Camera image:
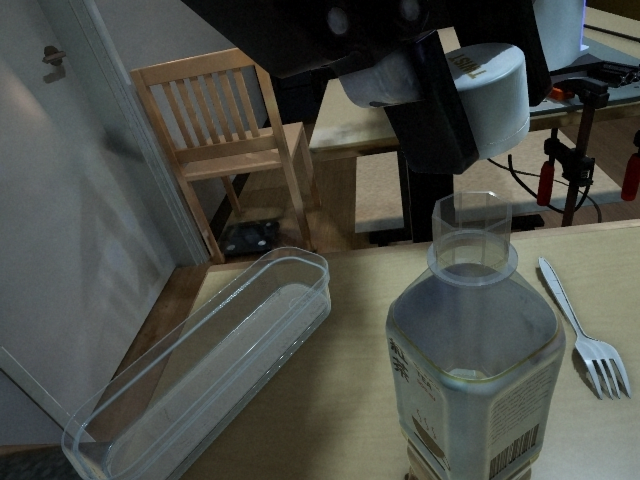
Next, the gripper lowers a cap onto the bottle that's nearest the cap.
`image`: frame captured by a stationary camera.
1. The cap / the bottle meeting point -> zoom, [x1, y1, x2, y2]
[320, 0, 580, 260]
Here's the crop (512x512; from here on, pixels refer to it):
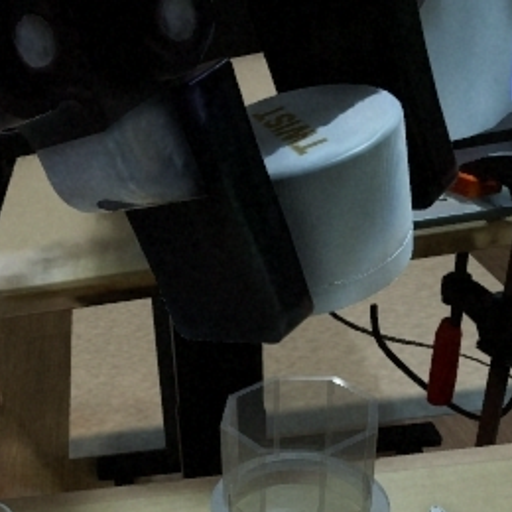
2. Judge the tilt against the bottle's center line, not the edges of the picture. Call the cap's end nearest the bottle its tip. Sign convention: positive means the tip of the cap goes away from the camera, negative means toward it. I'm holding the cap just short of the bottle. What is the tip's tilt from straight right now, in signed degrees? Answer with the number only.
8
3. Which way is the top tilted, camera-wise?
Toward the camera.
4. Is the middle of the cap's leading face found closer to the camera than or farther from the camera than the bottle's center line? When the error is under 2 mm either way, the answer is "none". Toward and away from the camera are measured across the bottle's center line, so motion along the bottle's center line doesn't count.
Farther
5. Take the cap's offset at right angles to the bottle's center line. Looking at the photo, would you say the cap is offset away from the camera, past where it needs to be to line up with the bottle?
Yes
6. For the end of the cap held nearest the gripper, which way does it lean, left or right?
left
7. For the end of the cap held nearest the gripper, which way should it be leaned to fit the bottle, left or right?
right
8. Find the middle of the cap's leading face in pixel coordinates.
(303, 260)
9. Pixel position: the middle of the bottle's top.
(298, 412)
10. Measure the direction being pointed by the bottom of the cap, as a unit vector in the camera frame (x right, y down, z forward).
[0.33, 0.71, 0.63]
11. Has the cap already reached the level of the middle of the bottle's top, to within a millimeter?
No
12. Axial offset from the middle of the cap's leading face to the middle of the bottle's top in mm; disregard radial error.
24.9 mm
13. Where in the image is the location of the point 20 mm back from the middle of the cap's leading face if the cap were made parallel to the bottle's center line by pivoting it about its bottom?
(305, 129)
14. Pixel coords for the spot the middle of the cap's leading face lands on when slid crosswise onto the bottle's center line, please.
(300, 275)
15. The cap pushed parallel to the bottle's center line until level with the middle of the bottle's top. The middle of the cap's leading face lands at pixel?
(300, 393)
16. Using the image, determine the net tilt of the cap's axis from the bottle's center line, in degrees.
10°
